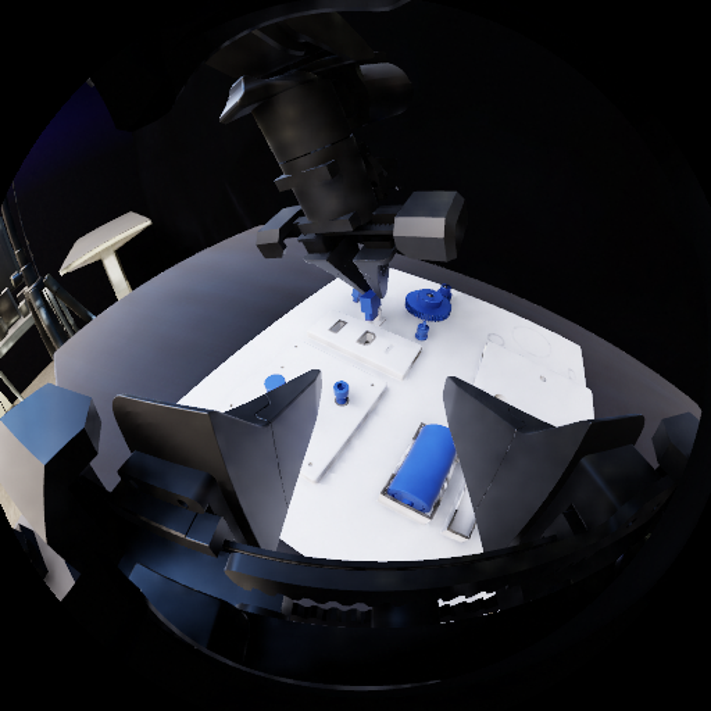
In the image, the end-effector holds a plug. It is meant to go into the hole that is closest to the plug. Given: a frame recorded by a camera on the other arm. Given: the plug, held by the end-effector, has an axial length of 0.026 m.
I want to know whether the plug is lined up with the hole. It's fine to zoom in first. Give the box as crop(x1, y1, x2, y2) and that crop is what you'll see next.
crop(280, 240, 420, 380)
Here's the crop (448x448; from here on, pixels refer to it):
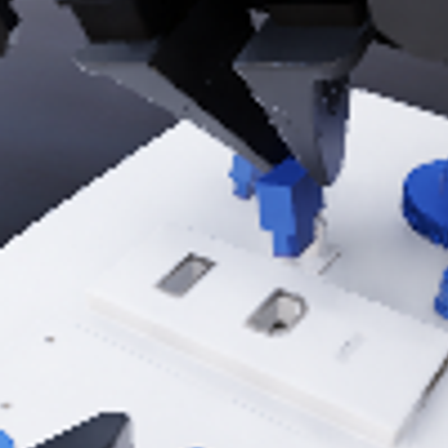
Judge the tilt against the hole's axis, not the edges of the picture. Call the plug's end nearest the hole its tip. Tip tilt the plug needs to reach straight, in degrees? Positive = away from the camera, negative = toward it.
+9°
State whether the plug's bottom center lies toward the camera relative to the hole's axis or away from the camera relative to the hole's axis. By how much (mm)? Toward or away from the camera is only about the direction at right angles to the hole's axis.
Hard to tell from this view: somewhere between 0.0 mm and 10.0 mm away. I'd look again from closer, or from another side.
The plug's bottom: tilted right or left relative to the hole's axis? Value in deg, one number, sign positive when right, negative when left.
10
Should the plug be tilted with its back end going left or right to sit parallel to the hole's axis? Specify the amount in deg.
10° right
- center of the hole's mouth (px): (279, 313)
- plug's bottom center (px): (297, 247)
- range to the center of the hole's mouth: 28.0 cm
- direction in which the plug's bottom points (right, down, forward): [0.14, 0.81, 0.58]
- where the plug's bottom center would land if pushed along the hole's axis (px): (292, 300)
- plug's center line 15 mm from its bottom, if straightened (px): (300, 208)
